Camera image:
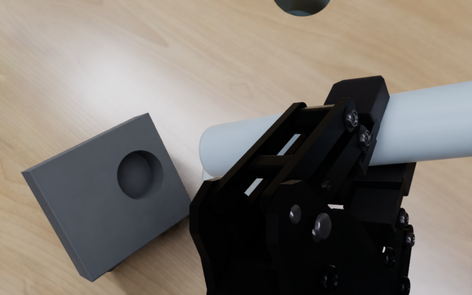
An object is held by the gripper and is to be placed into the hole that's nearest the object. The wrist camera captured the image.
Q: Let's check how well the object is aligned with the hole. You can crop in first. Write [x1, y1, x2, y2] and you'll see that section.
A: [80, 20, 300, 240]
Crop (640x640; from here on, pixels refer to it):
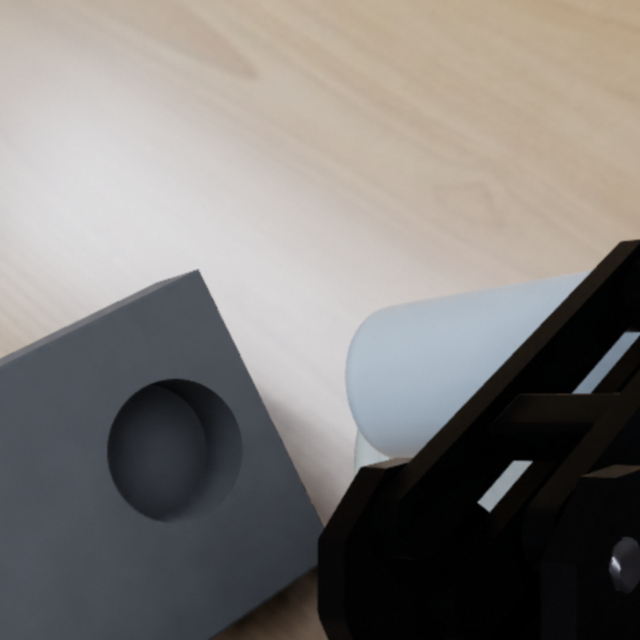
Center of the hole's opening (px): (177, 450)
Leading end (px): (392, 384)
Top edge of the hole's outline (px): (172, 378)
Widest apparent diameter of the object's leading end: 154 px
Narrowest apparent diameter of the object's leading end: 97 px
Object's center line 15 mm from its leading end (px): (470, 374)
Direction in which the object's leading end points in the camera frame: [-0.80, 0.11, 0.59]
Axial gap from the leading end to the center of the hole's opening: 83.7 mm
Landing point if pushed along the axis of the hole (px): (173, 408)

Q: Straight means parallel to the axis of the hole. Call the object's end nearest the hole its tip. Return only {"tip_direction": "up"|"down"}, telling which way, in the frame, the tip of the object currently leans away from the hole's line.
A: {"tip_direction": "down"}

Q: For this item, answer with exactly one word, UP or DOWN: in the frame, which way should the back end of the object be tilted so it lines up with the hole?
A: DOWN

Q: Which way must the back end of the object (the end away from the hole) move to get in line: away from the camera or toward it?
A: Toward it
